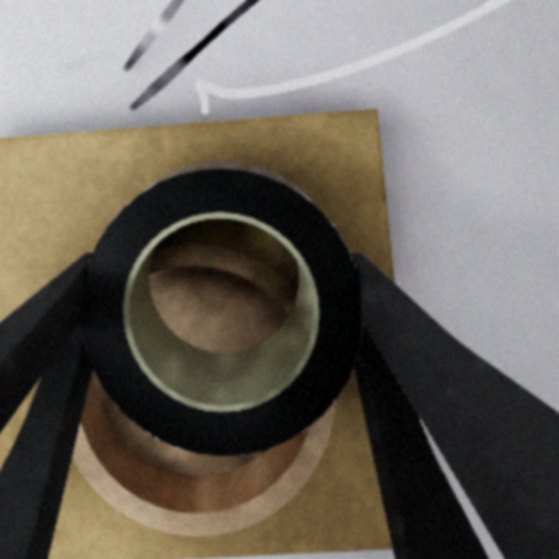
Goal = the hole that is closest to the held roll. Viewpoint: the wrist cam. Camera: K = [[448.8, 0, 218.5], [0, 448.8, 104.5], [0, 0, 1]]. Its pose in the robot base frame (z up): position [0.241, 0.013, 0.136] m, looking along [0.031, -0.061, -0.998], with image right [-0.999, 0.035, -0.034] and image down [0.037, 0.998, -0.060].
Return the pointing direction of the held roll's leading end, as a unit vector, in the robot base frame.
[-0.01, -0.02, -1.00]

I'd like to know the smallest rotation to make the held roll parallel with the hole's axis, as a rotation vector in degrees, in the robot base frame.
[1, 0, 0]

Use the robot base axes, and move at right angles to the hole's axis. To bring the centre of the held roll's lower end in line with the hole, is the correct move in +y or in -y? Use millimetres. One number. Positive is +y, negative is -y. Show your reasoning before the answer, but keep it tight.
Move right ≈ -3.8 mm, along [-0.99, 0.16, 0.00]
Move away from the camera ≈ 29.3 mm, along [0.16, 0.99, 0.00]
y: -3.8 × 0.16 + 29.3 × 0.99 = 28.4 mm
So: 28.4

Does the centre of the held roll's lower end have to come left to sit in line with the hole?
yes

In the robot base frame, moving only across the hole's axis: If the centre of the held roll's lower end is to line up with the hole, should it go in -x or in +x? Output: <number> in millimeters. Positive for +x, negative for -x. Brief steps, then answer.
Move right ≈ -3.8 mm, along [-0.99, 0.16, 0.00]
Move away from the camera ≈ 29.3 mm, along [0.16, 0.99, 0.00]
x: -3.8 × -0.99 + 29.3 × 0.16 = 8.5 mm
So: 8.5

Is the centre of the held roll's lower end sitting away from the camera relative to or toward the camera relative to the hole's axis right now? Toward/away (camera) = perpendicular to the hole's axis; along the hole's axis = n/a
toward

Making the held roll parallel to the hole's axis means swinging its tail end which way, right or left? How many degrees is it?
0°
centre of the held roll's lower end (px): (223, 276)
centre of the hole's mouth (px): (194, 387)
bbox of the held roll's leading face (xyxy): [110, 160, 339, 393]
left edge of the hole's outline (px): (77, 369)
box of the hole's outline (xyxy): [76, 266, 313, 512]
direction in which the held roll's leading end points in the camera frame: [0.04, 0.04, 1.00]
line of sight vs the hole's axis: 29°
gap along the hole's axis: 3.2 mm
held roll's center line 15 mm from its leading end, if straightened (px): (221, 298)
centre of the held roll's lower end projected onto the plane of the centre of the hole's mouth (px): (223, 272)
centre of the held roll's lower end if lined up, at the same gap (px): (193, 395)
